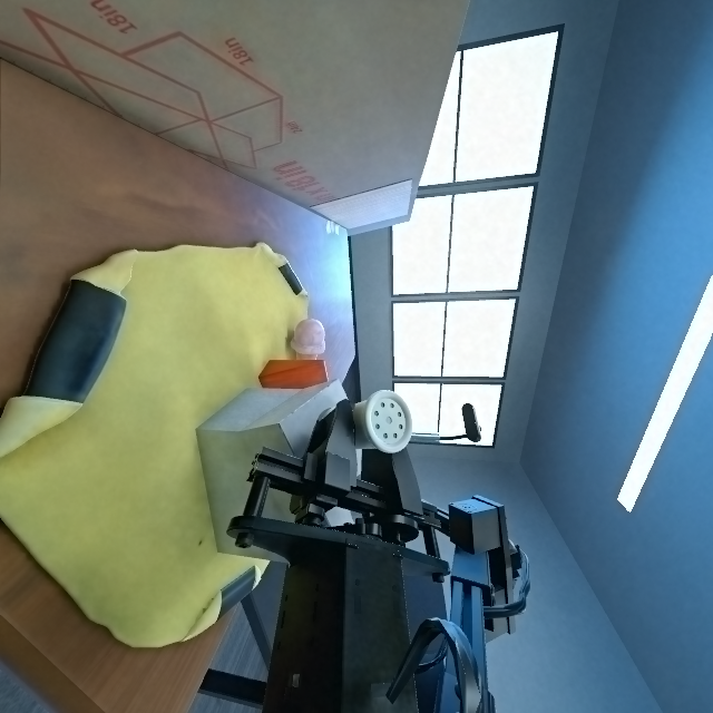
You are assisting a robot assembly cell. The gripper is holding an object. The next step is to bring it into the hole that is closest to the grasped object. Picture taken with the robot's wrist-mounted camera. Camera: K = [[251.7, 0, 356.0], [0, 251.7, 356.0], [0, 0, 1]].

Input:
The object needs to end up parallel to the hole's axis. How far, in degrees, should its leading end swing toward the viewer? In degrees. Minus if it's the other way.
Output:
+19
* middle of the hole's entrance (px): [333, 433]
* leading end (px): [340, 429]
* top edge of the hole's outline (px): [330, 408]
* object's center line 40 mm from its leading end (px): [378, 422]
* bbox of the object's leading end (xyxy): [319, 406, 360, 454]
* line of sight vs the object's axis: 30°
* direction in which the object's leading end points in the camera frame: [-0.54, 0.32, 0.78]
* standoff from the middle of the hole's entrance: 7.3 mm
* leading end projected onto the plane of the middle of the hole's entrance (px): [332, 430]
